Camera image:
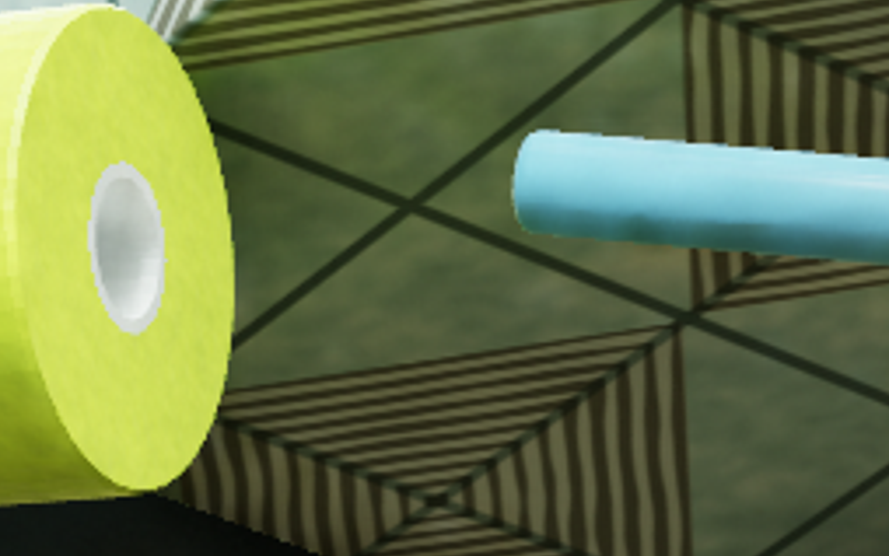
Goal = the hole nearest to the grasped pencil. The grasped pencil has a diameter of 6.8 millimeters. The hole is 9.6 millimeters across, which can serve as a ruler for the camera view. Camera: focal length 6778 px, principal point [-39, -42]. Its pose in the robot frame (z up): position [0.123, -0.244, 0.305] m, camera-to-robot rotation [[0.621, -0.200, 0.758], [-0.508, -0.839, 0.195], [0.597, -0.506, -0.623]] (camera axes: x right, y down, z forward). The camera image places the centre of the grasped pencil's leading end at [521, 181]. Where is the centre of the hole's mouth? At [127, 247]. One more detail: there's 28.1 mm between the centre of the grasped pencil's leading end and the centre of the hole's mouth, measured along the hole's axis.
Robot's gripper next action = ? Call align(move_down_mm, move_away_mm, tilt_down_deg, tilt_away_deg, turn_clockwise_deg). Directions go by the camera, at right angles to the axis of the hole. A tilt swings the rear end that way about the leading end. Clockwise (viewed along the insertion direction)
align(2.0, -2.1, -10, -9, 0)

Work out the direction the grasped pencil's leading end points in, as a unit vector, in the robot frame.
[-0.33, 0.60, -0.73]

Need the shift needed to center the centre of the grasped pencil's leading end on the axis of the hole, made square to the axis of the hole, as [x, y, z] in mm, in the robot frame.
[-2.4, -1.7, -0.3]

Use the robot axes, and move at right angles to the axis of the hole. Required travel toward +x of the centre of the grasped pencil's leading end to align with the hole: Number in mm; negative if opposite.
-2.4

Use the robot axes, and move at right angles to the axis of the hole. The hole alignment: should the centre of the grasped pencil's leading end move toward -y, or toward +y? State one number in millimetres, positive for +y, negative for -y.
-1.7

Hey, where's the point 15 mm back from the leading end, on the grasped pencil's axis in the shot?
[745, 200]

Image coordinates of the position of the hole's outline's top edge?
[121, 176]

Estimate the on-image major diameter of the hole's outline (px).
143

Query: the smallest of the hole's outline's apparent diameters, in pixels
63

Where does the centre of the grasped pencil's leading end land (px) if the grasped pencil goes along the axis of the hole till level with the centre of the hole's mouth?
[139, 217]
